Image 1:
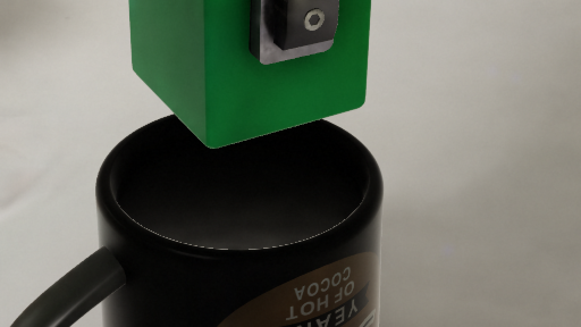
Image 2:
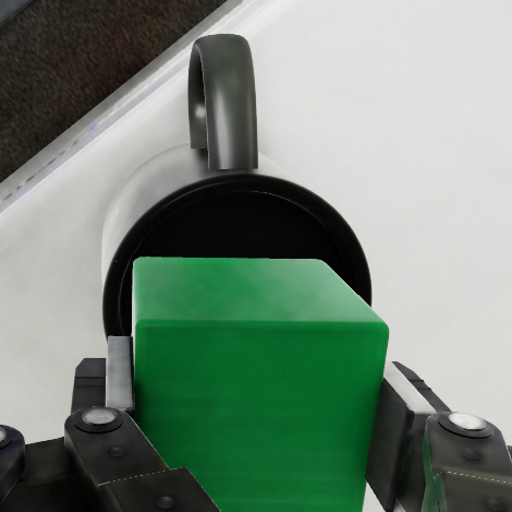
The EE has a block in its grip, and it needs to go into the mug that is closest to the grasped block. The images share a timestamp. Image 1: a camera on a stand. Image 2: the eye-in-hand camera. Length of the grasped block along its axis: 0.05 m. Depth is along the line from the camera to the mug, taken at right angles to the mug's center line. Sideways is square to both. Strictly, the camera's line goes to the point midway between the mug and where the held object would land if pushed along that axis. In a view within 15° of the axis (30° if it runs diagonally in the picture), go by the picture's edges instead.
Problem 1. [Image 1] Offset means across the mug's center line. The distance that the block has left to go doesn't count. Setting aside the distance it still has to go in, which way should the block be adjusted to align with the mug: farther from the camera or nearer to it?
Farther
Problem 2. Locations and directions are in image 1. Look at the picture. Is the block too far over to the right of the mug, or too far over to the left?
right
